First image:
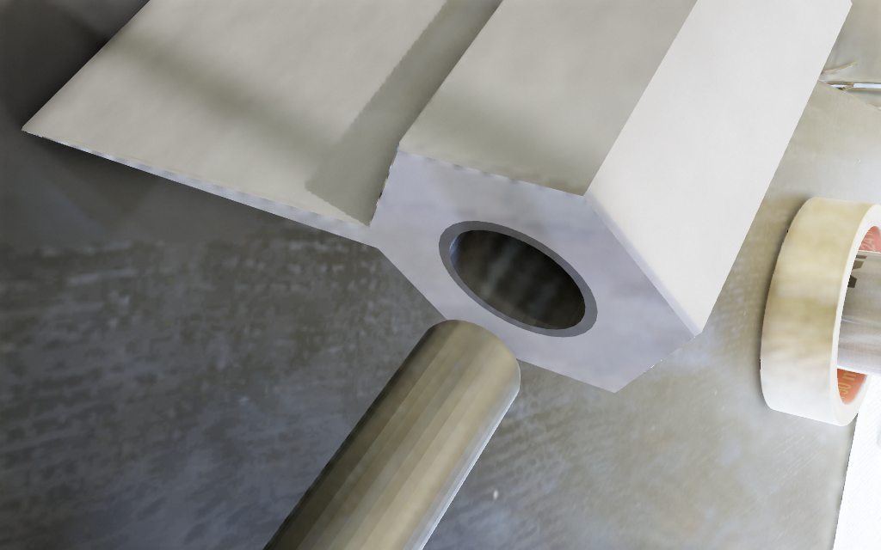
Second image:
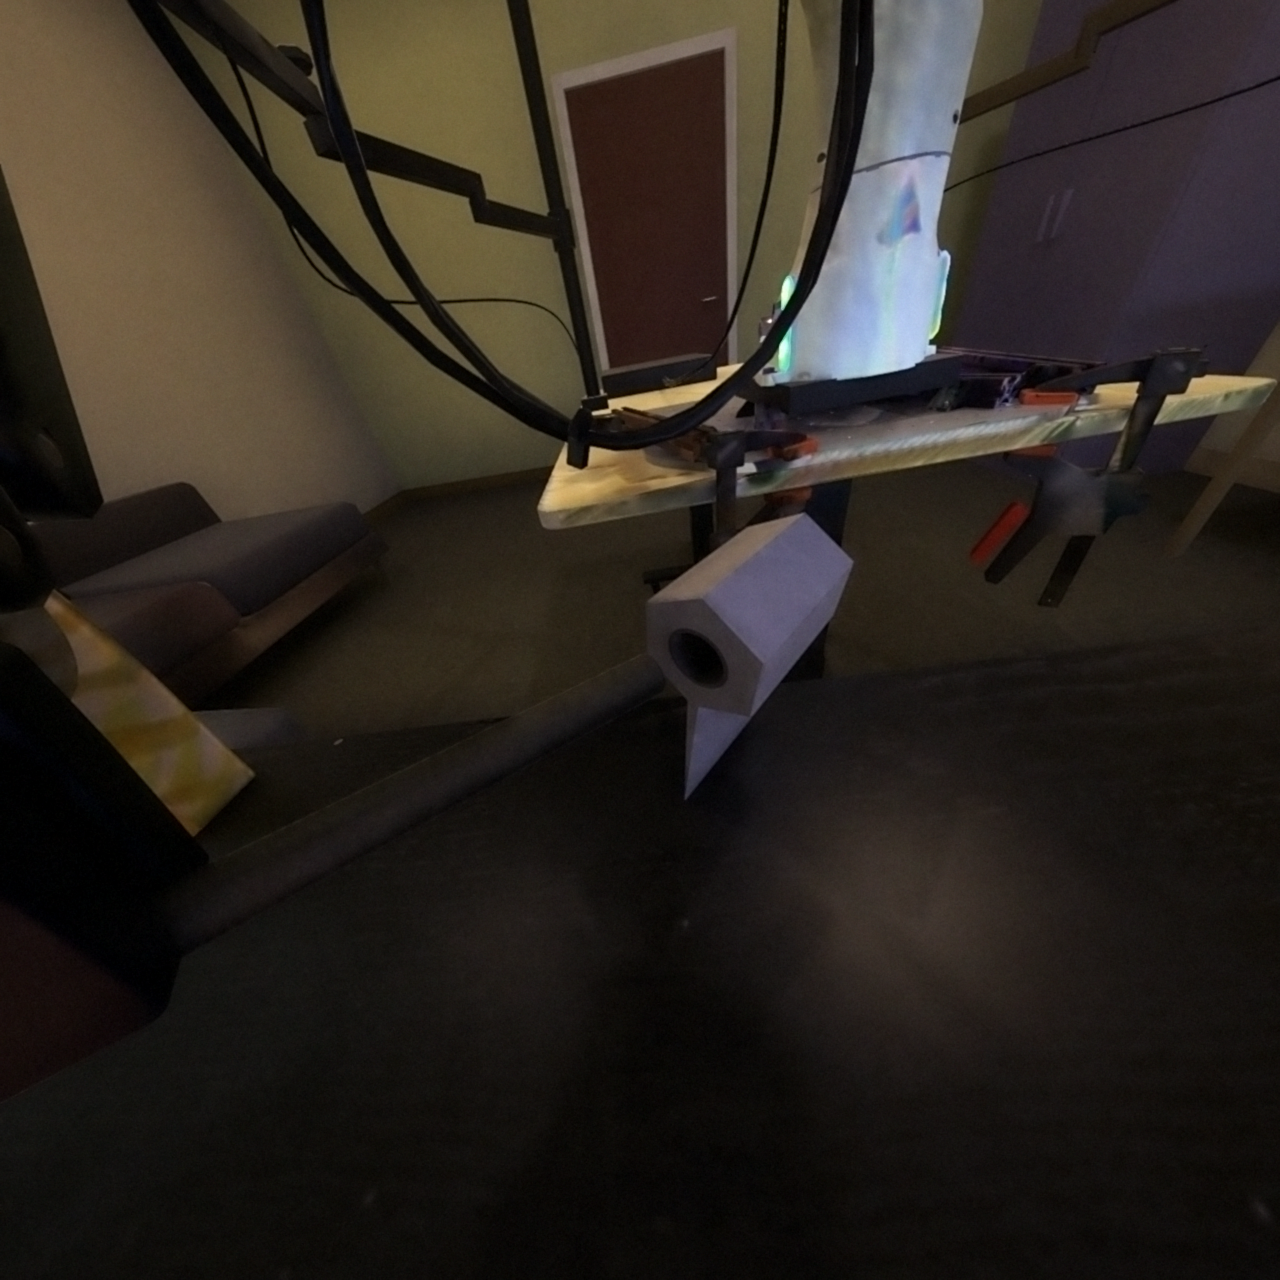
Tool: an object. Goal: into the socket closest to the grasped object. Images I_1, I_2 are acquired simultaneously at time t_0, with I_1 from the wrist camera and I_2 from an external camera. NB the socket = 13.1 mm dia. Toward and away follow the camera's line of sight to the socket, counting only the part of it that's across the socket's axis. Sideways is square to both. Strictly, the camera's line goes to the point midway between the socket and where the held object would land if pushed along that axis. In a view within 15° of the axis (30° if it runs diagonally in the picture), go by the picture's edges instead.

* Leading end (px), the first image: [475, 356]
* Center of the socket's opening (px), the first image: [515, 281]
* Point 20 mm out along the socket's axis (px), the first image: [400, 476]
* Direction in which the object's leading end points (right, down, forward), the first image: [0.47, -0.61, 0.64]
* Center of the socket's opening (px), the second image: [696, 659]
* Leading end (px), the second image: [654, 672]
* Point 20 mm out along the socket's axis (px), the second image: [632, 720]
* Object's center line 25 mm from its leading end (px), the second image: [536, 732]
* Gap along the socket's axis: 9.8 mm
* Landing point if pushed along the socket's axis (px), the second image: [684, 645]
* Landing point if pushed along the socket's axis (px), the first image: [530, 263]

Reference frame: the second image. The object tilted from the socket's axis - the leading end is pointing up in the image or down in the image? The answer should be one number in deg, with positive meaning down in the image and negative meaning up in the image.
13

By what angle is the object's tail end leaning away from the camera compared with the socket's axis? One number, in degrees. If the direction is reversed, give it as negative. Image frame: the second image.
4

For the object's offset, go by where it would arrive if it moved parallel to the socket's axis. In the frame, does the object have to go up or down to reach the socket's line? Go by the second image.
It has to go down in the frame.

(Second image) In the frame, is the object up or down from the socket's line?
It's up from the line in the frame.

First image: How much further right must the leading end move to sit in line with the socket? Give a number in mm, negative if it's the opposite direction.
-0.3

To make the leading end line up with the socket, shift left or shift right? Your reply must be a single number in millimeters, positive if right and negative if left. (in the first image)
-0.3
